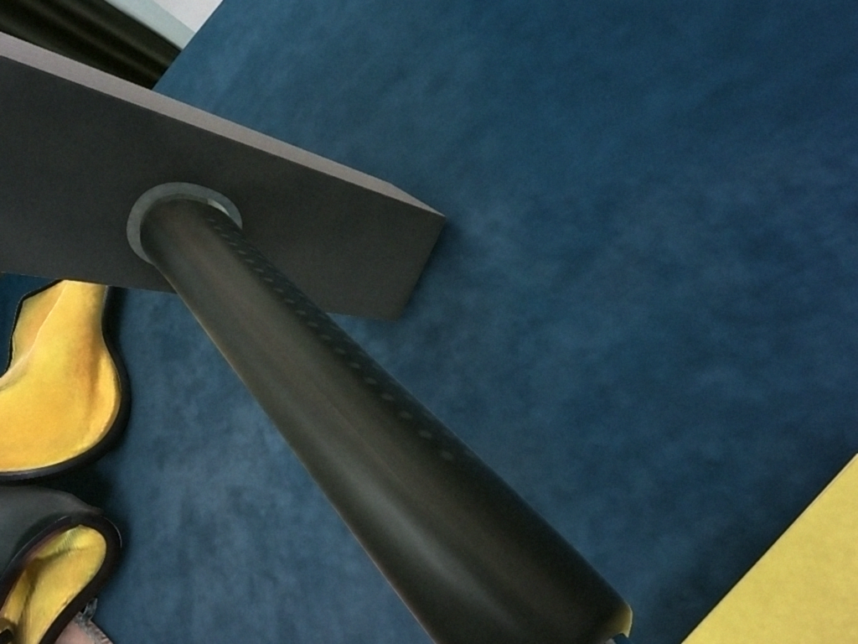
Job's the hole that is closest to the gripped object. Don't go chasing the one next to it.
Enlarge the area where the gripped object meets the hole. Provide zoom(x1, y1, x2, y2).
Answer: zoom(60, 90, 440, 470)
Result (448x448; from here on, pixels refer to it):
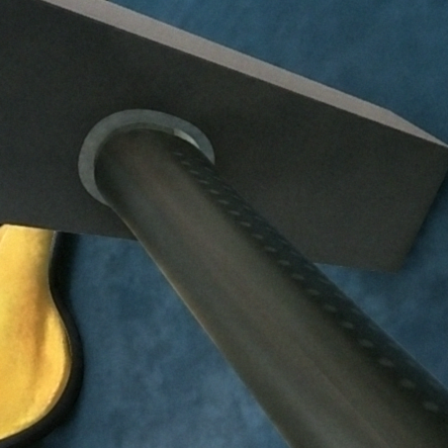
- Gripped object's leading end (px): (149, 169)
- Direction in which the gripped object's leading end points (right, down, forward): [-0.60, -0.46, 0.65]
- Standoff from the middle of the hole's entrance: 8.0 mm
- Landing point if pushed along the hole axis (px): (136, 155)
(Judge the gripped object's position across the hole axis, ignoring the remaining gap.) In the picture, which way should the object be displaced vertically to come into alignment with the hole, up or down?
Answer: Down
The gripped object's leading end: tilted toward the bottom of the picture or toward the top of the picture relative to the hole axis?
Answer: Down
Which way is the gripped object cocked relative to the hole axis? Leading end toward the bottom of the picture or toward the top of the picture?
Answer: Down
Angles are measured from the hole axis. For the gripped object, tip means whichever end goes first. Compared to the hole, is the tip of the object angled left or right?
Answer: Right.
